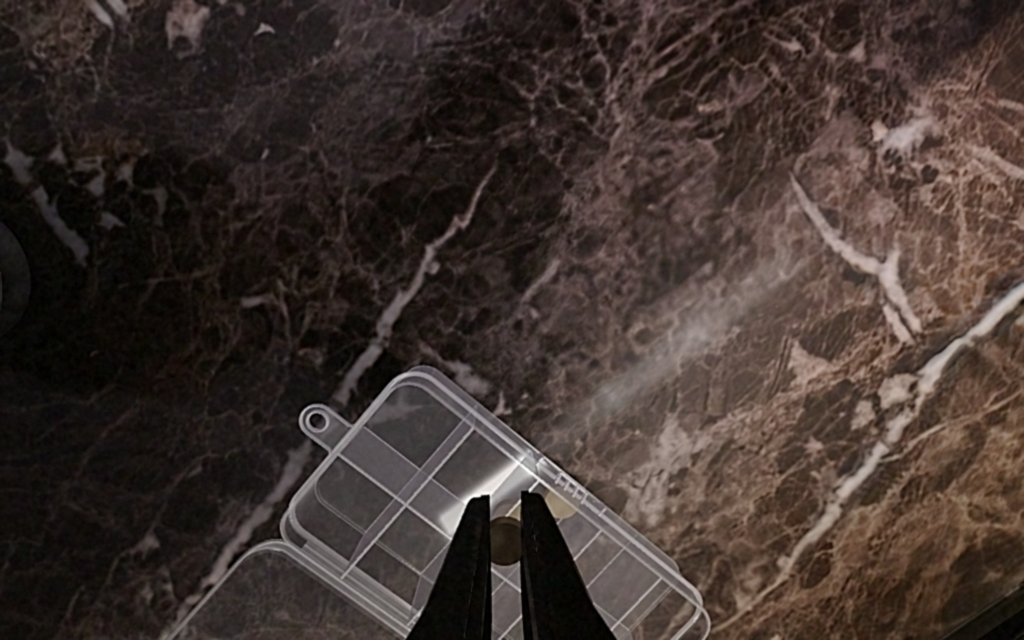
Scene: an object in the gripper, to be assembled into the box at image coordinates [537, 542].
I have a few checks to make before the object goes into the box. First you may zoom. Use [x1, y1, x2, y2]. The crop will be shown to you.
[360, 360, 640, 640]
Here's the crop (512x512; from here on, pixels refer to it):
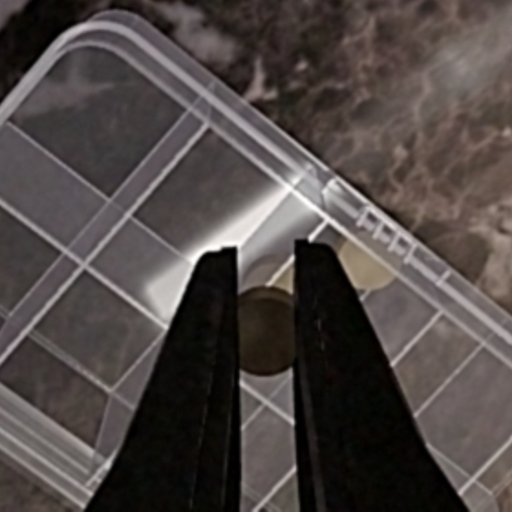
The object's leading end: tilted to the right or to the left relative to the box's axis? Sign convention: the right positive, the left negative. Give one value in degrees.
0.0
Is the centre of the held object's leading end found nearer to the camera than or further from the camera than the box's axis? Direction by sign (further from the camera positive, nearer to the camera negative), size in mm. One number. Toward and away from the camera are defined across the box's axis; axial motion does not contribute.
-11.0
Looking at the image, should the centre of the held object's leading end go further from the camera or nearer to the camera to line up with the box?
further
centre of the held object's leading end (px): (264, 316)
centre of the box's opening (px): (323, 332)
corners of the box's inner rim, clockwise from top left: (328, 221), (439, 310), (319, 439), (207, 355)
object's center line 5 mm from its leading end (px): (265, 341)
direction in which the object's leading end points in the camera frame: [-0.03, -0.11, 0.99]
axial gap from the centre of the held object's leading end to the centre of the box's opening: 9.5 mm
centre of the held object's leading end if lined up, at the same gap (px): (330, 378)
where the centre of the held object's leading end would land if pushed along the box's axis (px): (264, 275)
